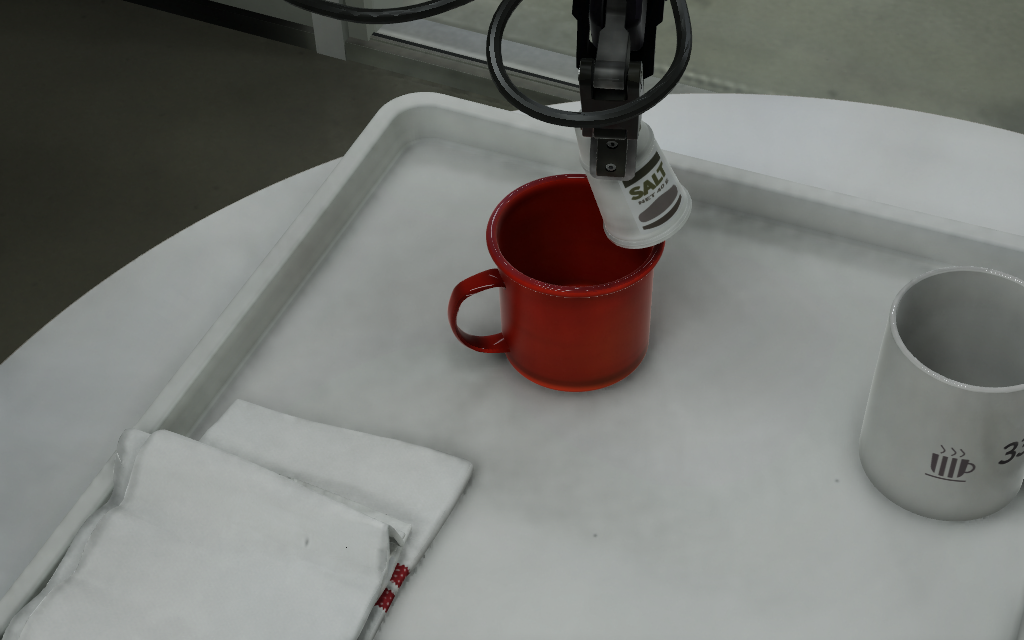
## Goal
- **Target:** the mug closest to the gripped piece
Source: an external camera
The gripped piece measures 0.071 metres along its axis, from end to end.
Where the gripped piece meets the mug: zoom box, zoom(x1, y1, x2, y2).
zoom(330, 0, 920, 590)
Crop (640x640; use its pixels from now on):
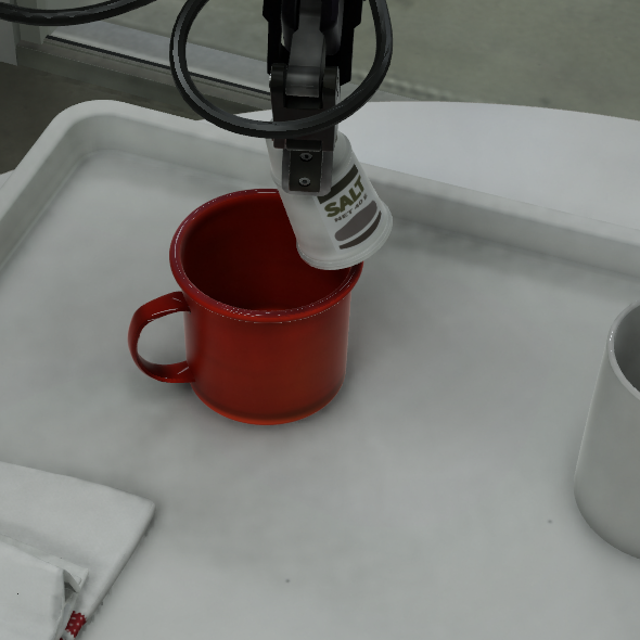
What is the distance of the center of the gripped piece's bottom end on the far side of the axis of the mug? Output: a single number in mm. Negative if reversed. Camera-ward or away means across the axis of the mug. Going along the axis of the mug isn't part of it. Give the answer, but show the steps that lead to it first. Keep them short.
Lower end at (345, 233), mug at (267, 249)
Gap along the axis ≈ 15.7 mm
Pushed straight in, it lands at (343, 259)
Its miss has a component of 8.0 px nearer to the camera
Scale that way ≈ 1.44 px/mm
Offset = 8.0 / 1.44 = 5.6 mm
Answer: -5.6
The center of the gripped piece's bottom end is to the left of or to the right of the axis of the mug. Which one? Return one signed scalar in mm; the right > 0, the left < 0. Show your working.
Lower end at (345, 233), mug at (267, 249)
Gap along the axis ≈ 15.7 mm
Pushed straight in, it lands at (343, 259)
Its miss has a component of 77.0 px to the right
Scale that way ≈ 2.15 px/mm
Offset = 77.0 / 2.15 = 35.8 mm
Answer: 35.8
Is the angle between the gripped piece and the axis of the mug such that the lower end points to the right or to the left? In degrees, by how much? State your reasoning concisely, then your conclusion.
Lower end at (345, 233)
20 mm back along its center line: (330, 203)
If it were straight, that would be at (346, 200)
The difference has a component of 15.7 px to the left
At about 2.23 px/mm, that's 15.7 / 2.23 = 7.0 mm
Its rear end leans asin(7.0 / 20) = 20° that way, so its lower end points to the right
Answer: 20° right
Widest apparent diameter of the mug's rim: 175 px
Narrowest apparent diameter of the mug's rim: 118 px
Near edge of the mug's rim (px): (263, 310)
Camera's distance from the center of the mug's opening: 79.4 cm
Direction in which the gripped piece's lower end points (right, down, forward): [0.38, 0.65, 0.66]
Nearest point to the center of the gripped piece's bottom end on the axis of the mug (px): (267, 224)
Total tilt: 21°
